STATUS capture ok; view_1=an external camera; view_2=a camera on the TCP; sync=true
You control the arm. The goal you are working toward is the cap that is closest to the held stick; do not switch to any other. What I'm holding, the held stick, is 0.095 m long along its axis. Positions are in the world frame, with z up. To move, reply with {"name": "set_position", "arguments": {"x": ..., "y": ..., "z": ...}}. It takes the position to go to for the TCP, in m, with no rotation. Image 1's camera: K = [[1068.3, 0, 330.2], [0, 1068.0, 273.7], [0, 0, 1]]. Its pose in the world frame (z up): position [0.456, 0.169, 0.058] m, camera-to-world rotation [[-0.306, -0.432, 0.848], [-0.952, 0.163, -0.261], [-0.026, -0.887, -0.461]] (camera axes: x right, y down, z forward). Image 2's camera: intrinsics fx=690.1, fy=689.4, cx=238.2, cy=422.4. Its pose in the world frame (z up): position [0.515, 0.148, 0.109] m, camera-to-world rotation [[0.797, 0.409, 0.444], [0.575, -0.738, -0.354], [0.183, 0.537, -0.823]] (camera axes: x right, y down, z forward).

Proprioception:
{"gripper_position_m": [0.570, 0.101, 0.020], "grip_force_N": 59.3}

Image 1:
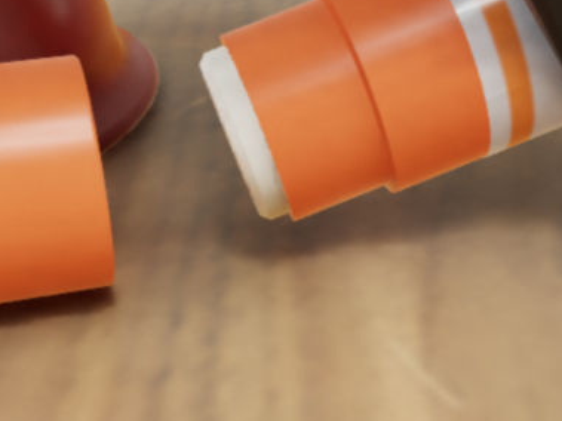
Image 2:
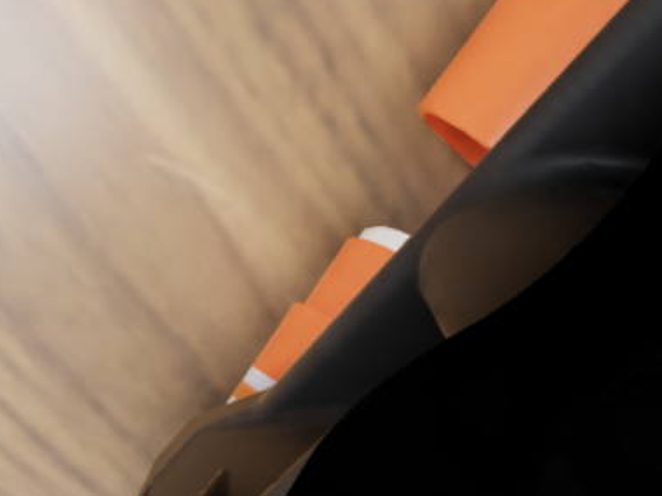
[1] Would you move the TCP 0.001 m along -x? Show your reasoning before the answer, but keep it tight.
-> Now at [0.570, 0.101, 0.020]
Move by [-0.001, 0.000, 0.000]
x: 0.570 - 0.001 = 0.569
y: 0.101 + 0.000 = 0.101
z: 0.020 + 0.000 = 0.020
Answer: {"name": "set_position", "arguments": {"x": 0.569, "y": 0.101, "z": 0.020}}
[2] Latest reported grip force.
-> 59.3 N
